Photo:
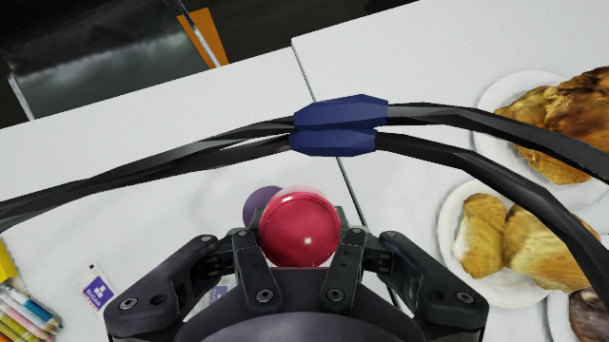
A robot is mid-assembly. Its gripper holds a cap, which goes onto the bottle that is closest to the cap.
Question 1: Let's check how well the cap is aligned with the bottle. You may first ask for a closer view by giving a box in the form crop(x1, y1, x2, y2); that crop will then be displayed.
crop(230, 160, 400, 330)
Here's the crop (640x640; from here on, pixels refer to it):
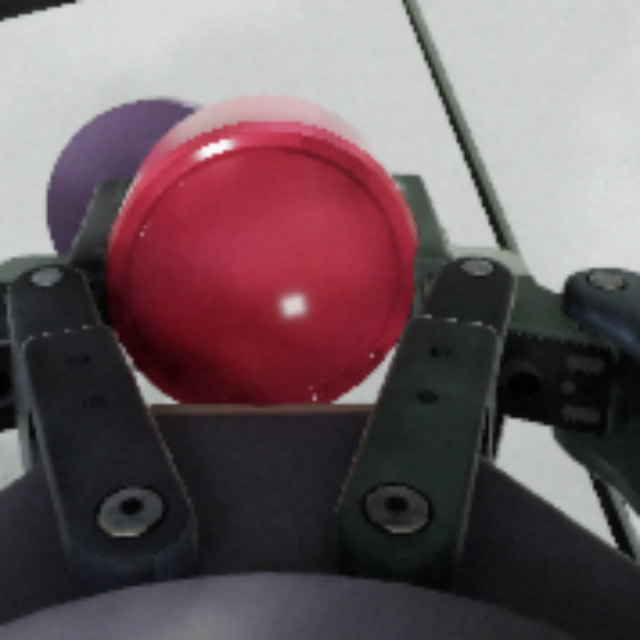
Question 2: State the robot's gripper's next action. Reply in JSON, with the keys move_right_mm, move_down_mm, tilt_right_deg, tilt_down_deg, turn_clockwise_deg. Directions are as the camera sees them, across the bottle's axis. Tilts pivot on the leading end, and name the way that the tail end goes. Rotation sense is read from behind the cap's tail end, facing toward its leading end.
{"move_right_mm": -22.3, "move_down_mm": -4.9, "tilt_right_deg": 0, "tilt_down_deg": -18, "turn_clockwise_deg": 0}
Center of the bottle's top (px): (149, 202)
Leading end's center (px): (260, 226)
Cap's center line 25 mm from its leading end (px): (262, 275)
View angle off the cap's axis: 18°
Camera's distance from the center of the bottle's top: 19.7 cm
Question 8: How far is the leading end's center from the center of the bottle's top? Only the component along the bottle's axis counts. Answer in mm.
Unclear when looking along the axis: about 1 to 22 mm. A side view would help.
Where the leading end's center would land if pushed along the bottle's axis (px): (259, 226)
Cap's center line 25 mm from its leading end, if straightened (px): (262, 227)
